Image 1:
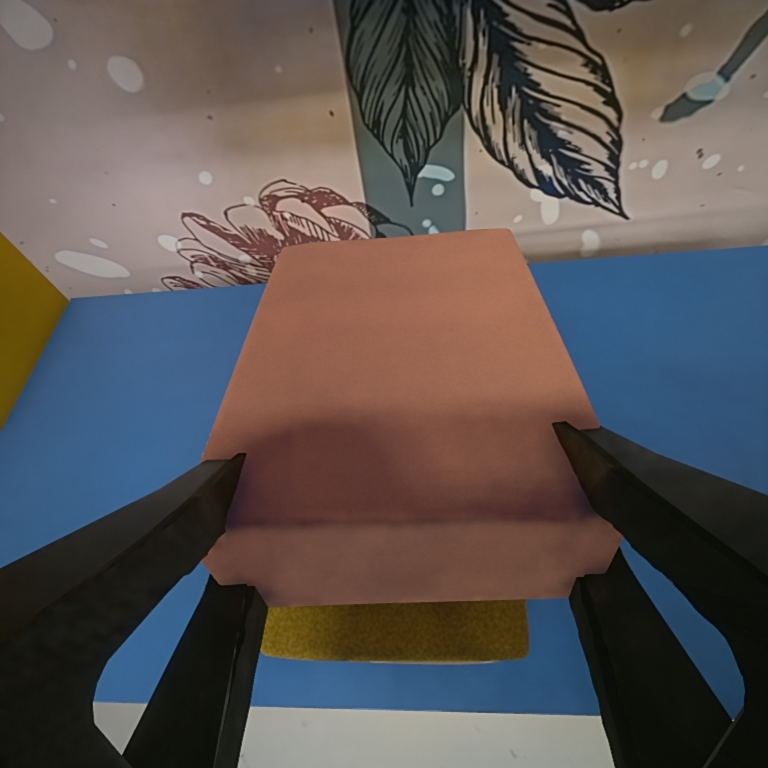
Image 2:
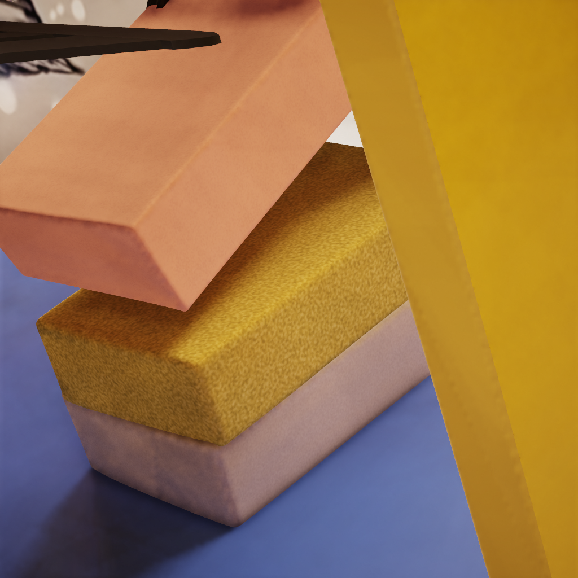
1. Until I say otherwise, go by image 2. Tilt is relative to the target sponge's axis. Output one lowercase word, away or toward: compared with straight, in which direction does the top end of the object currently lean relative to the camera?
toward
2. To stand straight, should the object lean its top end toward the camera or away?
away
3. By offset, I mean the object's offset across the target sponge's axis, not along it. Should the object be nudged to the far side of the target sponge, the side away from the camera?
No
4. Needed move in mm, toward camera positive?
4 mm
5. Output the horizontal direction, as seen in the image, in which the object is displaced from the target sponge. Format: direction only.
left
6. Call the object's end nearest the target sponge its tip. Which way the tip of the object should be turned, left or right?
It should be turned to the left.
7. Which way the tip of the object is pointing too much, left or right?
It points too much to the right.
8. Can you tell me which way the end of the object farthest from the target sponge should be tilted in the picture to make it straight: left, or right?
Right
